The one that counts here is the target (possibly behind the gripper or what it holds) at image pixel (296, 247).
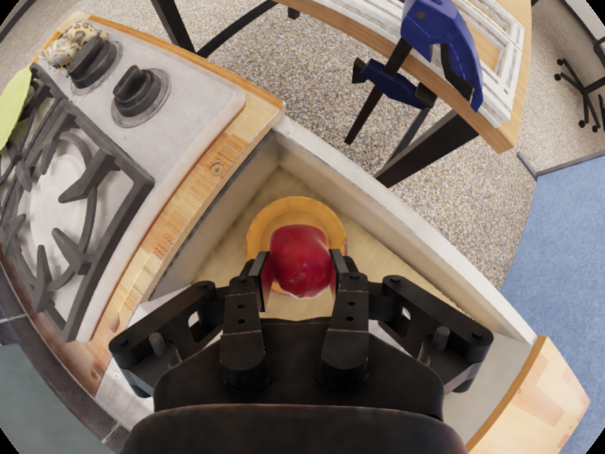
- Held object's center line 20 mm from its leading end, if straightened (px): [298, 249]
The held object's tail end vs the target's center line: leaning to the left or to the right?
Right
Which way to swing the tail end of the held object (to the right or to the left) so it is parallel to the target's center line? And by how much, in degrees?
5.5° left
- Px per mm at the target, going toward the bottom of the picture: 1.3
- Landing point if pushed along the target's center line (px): [296, 248]
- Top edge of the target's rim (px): [296, 198]
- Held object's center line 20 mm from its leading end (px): [301, 266]
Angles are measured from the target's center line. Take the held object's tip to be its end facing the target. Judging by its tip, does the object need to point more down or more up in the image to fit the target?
down
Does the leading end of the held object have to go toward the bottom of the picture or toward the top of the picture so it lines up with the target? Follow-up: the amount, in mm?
1 mm up
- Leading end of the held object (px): [297, 248]
